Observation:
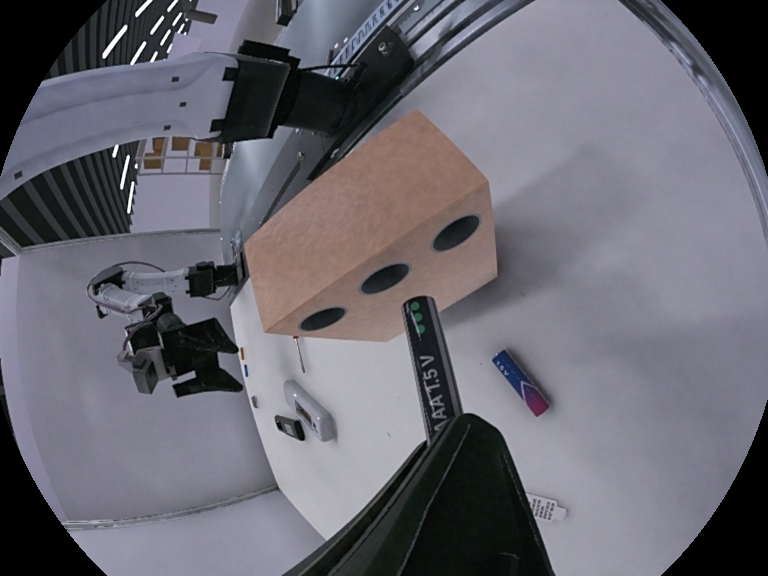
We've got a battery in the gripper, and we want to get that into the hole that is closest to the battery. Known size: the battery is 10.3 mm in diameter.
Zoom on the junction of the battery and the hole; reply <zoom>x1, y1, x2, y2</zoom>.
<zoom>310, 190, 530, 410</zoom>
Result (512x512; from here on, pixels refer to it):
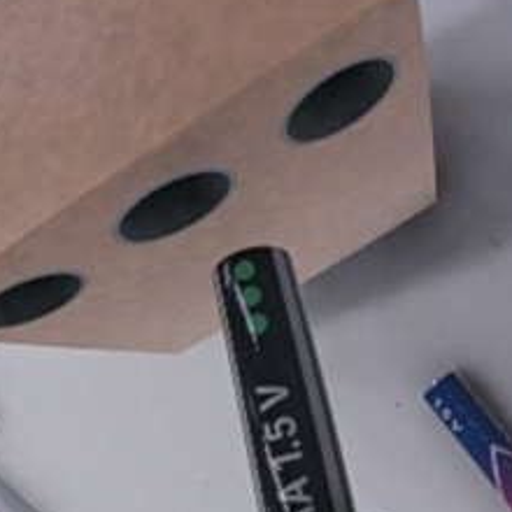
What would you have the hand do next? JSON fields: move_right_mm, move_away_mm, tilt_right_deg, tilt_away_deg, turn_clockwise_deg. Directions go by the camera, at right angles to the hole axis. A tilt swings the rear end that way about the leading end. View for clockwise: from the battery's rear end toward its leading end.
{"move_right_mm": -5.3, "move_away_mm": -0.2, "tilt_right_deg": 13, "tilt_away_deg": 14, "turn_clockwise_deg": 0}
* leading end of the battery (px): (251,264)
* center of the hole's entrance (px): (175,208)
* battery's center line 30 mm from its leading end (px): (304,500)
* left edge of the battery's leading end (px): (212,275)
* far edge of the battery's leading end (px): (257,282)
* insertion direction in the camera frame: [-0.41, -0.83, 0.37]
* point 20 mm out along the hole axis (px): (243,343)
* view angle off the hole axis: 67 degrees
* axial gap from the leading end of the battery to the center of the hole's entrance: 11.5 mm
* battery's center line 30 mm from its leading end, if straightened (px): (363,479)
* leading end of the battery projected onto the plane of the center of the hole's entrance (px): (211,190)
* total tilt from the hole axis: 19 degrees
